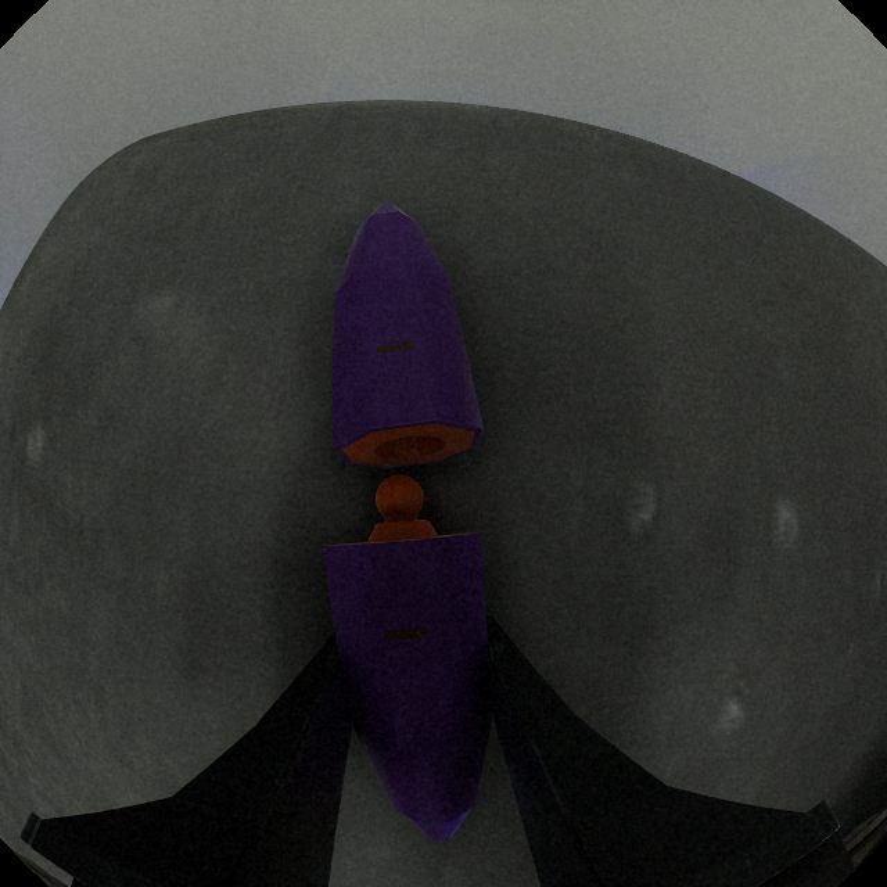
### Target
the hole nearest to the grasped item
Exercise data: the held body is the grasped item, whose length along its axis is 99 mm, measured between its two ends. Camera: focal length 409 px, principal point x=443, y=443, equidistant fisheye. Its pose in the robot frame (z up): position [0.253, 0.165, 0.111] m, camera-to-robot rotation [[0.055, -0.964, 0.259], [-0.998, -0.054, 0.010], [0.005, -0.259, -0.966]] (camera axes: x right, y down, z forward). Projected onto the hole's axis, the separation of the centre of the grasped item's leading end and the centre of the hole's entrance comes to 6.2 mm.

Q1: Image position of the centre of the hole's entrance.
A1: x=410, y=447

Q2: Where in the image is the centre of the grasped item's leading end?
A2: x=397, y=475

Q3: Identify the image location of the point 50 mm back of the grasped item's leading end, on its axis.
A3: x=419, y=684

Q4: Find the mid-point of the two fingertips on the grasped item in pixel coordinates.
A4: x=416, y=635

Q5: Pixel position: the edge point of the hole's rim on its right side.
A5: x=445, y=444

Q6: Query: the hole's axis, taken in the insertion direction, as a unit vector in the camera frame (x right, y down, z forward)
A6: [-0.13, -0.95, 0.28]

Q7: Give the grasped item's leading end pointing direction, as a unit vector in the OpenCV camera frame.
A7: [-0.10, -0.97, 0.21]

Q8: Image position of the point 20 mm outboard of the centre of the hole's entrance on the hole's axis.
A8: x=420, y=532

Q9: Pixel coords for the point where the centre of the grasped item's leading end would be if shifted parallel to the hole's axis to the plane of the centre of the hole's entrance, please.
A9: x=394, y=449

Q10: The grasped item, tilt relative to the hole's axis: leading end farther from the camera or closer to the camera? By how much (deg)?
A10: Closer, 4°

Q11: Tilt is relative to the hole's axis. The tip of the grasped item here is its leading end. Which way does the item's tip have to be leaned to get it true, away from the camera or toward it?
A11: Away

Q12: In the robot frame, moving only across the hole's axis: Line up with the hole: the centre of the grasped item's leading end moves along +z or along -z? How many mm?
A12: -z, 0.4 mm

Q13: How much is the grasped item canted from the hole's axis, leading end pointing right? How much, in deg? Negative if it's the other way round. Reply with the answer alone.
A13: 2

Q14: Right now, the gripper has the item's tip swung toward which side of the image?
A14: Right

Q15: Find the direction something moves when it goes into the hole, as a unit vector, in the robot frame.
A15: [0.98, 0.19, -0.02]

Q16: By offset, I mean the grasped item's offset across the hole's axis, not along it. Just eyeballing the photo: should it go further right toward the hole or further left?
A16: It should go further right.

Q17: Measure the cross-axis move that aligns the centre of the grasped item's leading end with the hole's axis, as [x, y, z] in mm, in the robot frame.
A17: [0.7, -3.6, -0.4]
